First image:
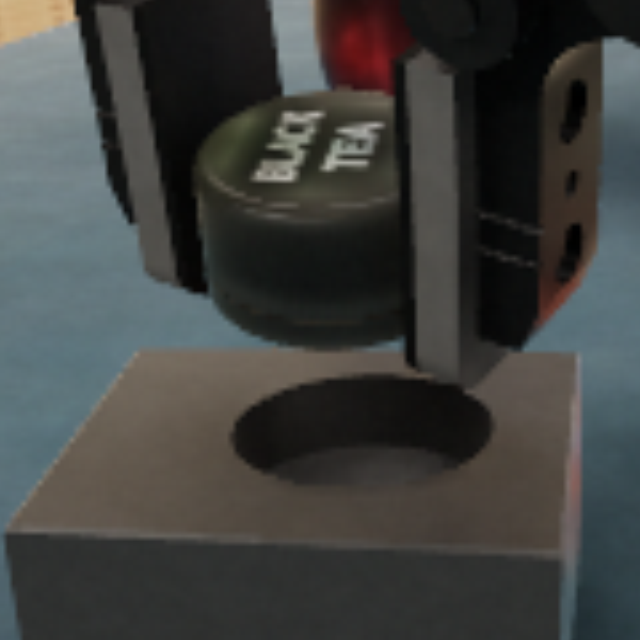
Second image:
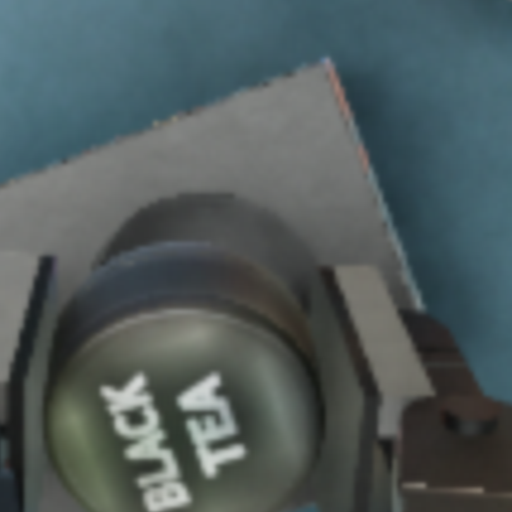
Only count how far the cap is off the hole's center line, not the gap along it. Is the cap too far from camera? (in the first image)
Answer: No

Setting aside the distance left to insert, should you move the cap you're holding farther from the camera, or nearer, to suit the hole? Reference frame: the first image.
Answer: Farther

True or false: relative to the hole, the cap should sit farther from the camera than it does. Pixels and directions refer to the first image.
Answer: True

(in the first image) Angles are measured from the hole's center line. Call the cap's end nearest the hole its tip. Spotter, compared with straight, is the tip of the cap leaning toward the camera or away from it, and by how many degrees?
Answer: Away from the camera, 14°

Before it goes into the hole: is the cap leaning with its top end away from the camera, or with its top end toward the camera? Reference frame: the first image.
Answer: toward

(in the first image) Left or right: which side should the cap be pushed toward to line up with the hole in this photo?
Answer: right

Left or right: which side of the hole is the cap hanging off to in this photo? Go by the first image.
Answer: left

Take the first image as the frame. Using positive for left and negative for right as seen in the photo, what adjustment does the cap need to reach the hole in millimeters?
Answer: -1 mm
